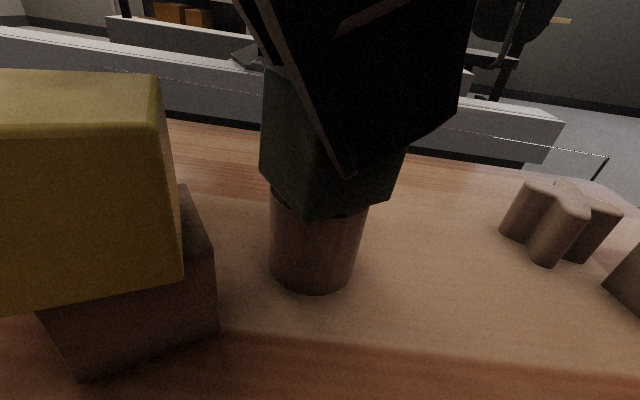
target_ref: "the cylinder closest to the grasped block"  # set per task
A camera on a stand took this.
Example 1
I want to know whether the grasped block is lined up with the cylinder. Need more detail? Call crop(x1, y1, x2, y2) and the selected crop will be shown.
crop(220, 130, 430, 340)
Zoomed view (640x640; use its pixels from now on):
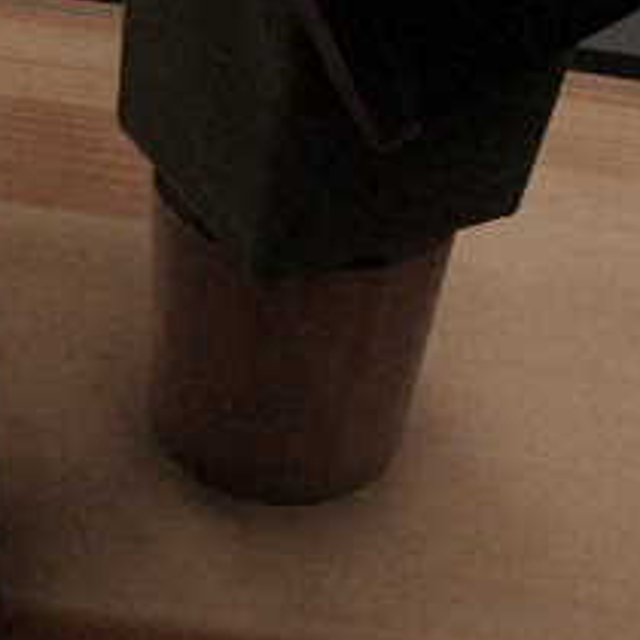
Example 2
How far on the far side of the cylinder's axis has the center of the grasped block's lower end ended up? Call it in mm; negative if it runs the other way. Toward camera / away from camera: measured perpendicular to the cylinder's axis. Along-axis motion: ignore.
0.1
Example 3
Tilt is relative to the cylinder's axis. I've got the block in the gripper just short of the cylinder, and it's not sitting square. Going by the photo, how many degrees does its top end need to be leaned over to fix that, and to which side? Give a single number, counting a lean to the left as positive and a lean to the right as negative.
2°
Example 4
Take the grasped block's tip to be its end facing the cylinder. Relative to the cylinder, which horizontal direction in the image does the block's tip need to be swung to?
Right
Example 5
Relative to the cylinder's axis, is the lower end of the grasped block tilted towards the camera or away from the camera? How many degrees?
1 degree away
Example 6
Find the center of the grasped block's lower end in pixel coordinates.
(314, 167)
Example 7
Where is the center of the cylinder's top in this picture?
(308, 178)
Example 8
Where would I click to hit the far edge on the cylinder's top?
(319, 109)
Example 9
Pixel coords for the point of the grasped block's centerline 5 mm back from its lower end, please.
(323, 119)
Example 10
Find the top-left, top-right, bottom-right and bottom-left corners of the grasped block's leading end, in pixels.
(110, 120), (355, 83), (524, 214), (254, 290)
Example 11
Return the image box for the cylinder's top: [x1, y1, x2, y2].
[152, 106, 461, 272]
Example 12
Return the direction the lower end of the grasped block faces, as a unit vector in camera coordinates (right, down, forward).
[-0.15, 0.82, 0.55]
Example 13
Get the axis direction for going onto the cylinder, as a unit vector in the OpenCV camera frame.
[-0.13, 0.83, 0.54]
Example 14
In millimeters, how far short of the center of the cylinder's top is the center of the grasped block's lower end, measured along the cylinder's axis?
1.2 mm
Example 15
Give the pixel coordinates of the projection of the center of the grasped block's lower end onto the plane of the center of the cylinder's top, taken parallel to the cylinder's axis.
(312, 178)
